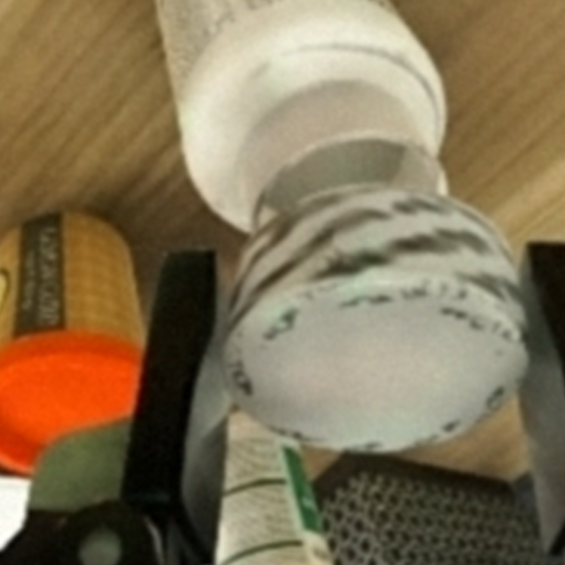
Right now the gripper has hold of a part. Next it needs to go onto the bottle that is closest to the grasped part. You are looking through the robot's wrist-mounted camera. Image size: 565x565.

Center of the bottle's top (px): [351, 215]
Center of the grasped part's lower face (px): [375, 280]
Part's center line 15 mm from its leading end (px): [378, 367]
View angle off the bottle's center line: 44 deg
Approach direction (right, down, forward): [-0.24, -0.72, 0.65]
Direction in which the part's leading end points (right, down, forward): [0.01, -0.76, 0.65]
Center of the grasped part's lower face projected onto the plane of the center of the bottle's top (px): [348, 213]
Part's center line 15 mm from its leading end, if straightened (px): [408, 362]
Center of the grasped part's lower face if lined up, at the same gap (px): [378, 281]
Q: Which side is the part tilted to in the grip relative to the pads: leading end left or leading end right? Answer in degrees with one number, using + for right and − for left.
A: 1
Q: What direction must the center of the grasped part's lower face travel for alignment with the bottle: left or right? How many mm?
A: Right, 0.3 mm
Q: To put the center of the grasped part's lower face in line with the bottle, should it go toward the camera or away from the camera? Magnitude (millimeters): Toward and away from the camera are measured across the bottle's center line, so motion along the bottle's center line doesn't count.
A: Away, 0.5 mm
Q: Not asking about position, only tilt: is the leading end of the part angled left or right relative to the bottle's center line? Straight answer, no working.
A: Right
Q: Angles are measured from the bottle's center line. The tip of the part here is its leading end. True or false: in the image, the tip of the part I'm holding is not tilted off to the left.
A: True
